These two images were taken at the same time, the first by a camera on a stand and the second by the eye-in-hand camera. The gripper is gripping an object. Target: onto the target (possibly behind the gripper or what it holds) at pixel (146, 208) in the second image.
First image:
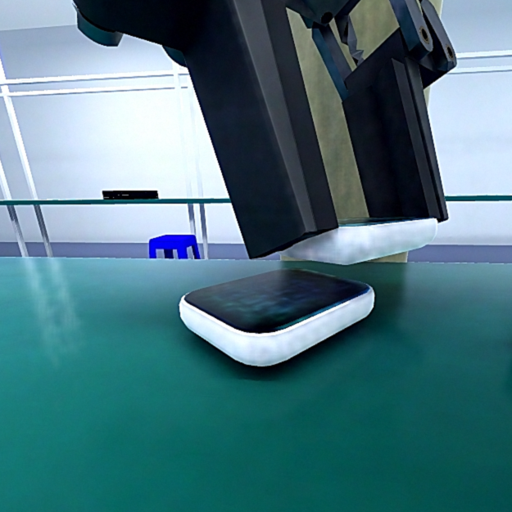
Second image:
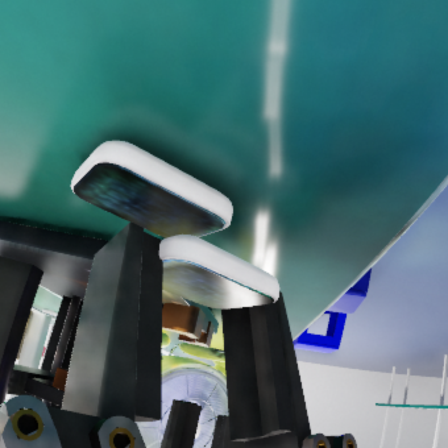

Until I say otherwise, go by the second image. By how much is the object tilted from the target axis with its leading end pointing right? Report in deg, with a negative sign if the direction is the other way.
-2
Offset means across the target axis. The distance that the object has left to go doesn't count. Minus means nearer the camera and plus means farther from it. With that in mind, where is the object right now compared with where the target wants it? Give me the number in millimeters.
+16 mm
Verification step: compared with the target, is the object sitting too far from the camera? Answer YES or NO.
YES
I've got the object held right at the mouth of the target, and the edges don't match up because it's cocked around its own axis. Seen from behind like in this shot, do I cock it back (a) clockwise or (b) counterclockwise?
b
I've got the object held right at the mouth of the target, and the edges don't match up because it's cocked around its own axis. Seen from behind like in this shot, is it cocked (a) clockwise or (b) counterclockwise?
a
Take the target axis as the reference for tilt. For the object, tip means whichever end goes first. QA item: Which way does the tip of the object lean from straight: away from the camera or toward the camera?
The tip leans 3° away from the camera.
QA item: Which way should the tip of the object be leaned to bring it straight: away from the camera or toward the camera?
The tip should be leaned 3° toward the camera.
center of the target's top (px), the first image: [280, 289]
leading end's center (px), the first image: [350, 254]
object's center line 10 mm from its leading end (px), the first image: [351, 222]
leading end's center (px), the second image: [206, 260]
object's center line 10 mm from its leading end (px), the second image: [201, 287]
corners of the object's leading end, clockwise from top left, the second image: [135, 246], [187, 227], [277, 273], [219, 283]
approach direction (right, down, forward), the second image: [0.22, -0.89, 0.40]
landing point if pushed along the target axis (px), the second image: [210, 244]
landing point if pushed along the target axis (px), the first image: [349, 272]
